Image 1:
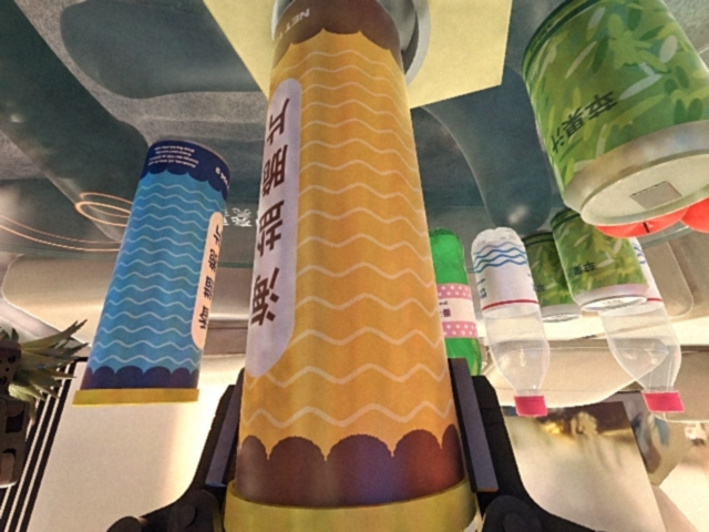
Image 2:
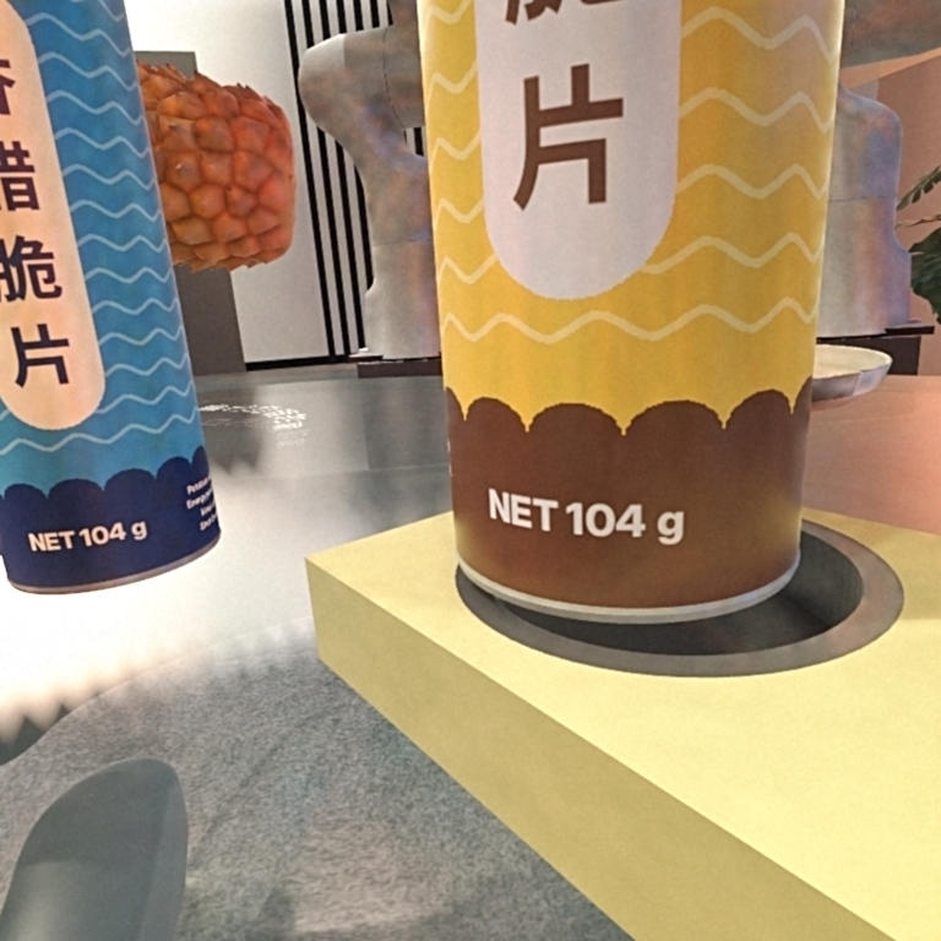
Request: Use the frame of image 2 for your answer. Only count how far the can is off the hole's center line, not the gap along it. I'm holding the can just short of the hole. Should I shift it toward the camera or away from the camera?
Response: I should shift it toward the camera.
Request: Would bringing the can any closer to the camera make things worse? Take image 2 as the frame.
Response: No
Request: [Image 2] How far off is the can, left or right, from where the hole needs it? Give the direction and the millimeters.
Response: 8.4 mm left
